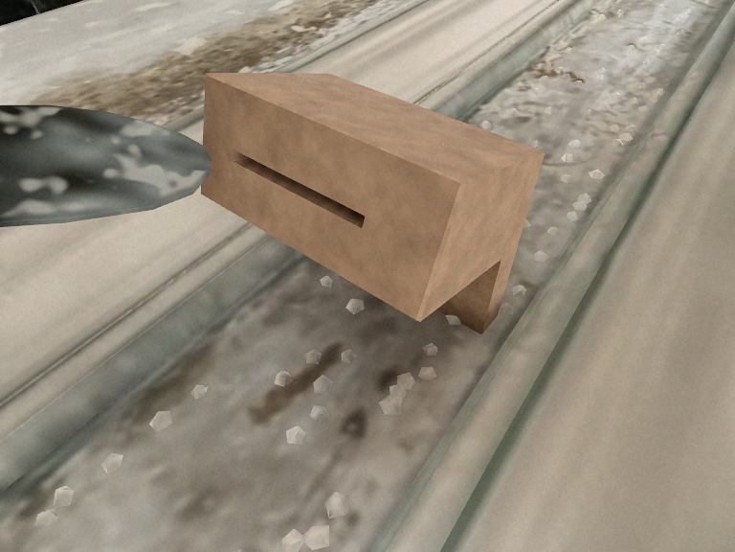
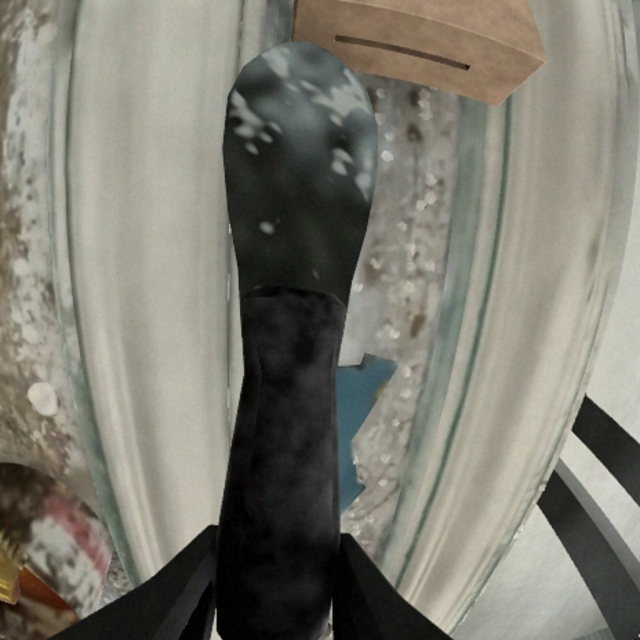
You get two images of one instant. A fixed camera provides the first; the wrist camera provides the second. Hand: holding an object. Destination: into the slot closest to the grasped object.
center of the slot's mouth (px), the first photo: (293, 186)
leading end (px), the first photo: (203, 147)
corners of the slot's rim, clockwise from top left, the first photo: (233, 149), (365, 216), (362, 228), (232, 161)
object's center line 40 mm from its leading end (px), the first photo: (37, 157)
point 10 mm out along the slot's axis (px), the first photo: (262, 193)
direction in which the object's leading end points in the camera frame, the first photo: [0.57, -0.26, 0.78]
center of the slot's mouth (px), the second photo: (405, 50)
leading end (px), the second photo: (309, 42)
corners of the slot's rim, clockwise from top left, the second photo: (335, 34), (470, 65), (466, 70), (334, 41)
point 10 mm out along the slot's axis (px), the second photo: (407, 73)
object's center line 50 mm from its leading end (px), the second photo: (301, 176)
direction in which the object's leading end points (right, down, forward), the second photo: [0.07, -0.99, -0.09]
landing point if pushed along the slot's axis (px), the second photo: (309, 35)
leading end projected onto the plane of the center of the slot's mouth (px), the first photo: (213, 146)
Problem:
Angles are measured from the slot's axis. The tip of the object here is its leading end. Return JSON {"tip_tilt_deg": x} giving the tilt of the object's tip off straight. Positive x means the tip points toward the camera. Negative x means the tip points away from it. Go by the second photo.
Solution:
{"tip_tilt_deg": -3}
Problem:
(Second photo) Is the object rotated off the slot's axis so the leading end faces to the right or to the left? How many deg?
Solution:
0°
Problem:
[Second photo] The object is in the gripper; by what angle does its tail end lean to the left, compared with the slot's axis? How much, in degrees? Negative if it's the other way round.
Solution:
0
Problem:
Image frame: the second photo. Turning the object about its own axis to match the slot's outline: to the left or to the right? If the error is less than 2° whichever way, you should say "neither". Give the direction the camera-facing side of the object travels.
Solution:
left
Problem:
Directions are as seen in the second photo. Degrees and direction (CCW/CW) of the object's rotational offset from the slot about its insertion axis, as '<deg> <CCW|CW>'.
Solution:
11 CW
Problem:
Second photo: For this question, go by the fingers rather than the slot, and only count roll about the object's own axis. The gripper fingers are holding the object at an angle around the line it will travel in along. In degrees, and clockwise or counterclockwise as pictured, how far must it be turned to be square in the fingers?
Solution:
15 degrees, counterclockwise
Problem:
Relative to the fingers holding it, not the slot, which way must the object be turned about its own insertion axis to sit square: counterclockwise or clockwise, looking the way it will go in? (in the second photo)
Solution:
Counterclockwise
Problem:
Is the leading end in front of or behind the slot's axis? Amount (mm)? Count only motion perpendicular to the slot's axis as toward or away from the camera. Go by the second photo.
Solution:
in front, 6.1 mm
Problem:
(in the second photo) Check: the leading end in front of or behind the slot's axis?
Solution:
in front
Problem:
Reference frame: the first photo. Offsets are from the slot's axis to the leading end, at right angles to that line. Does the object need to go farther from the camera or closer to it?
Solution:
Closer to the camera, by 26.3 mm.
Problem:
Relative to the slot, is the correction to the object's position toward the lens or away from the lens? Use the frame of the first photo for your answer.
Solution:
Toward the lens
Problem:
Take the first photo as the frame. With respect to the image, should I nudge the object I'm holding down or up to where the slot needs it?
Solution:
down
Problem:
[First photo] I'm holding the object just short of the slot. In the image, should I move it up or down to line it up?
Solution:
down
